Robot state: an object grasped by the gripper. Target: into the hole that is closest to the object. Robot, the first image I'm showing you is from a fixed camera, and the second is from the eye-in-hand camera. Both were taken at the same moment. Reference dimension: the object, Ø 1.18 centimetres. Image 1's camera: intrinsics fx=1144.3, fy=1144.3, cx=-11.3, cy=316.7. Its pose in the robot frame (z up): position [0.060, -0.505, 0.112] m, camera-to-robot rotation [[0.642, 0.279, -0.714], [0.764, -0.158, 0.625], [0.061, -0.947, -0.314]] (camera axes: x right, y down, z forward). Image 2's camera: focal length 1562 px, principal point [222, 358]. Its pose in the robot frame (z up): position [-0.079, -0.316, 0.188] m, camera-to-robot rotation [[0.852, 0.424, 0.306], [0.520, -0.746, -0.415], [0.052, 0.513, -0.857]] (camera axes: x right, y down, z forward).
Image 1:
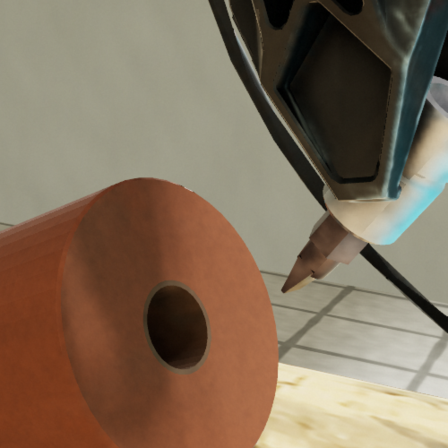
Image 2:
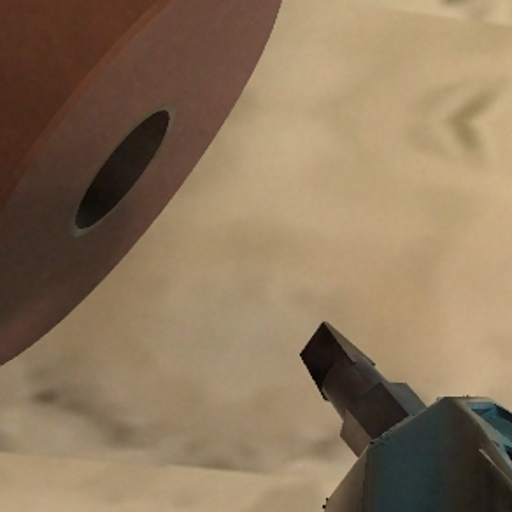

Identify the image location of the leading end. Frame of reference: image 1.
[290, 289]
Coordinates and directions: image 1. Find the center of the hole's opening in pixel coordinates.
[177, 327]
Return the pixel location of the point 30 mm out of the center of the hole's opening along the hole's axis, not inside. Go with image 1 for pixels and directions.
[334, 287]
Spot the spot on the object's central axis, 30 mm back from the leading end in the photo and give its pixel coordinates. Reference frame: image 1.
[429, 134]
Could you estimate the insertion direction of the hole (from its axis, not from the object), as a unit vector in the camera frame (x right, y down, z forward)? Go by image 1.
[-0.60, 0.19, 0.78]
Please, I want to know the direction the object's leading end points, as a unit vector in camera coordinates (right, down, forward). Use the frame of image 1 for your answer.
[-0.41, 0.63, 0.66]
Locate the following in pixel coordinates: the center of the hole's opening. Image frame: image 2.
[123, 170]
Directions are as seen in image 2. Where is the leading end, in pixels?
[313, 338]
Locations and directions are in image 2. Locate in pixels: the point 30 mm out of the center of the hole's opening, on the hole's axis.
[379, 368]
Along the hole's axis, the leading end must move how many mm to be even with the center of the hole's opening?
23.6 mm
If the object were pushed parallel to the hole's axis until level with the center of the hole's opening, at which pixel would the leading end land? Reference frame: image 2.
[111, 182]
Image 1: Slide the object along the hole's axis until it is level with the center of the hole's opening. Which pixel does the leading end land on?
[171, 320]
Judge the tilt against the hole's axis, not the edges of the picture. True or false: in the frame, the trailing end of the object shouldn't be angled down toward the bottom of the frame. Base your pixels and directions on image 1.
False
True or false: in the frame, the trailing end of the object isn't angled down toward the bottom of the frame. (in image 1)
True
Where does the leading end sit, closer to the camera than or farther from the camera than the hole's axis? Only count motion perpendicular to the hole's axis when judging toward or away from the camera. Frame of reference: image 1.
closer
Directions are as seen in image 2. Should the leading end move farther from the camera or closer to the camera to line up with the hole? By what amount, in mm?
farther, 0.7 mm
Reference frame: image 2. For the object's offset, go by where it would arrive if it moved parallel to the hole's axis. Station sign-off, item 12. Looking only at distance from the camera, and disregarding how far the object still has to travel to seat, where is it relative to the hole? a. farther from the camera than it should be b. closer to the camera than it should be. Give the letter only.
b
